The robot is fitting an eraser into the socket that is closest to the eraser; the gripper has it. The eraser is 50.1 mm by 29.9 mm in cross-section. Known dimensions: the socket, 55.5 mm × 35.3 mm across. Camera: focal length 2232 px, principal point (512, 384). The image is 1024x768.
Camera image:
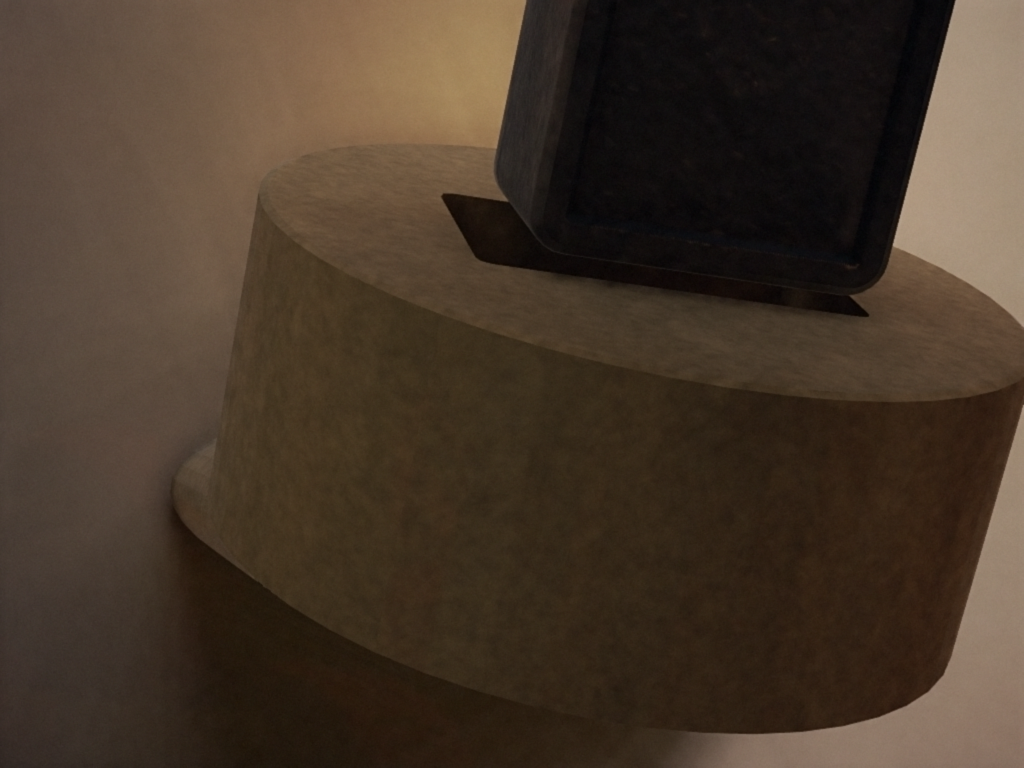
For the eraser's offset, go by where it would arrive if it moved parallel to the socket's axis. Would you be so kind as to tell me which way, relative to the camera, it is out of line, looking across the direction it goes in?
Toward the camera
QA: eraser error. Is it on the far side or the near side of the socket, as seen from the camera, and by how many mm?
Near side, 4.0 mm
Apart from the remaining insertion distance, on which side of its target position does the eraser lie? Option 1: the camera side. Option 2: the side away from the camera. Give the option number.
1
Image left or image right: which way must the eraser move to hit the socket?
Image left
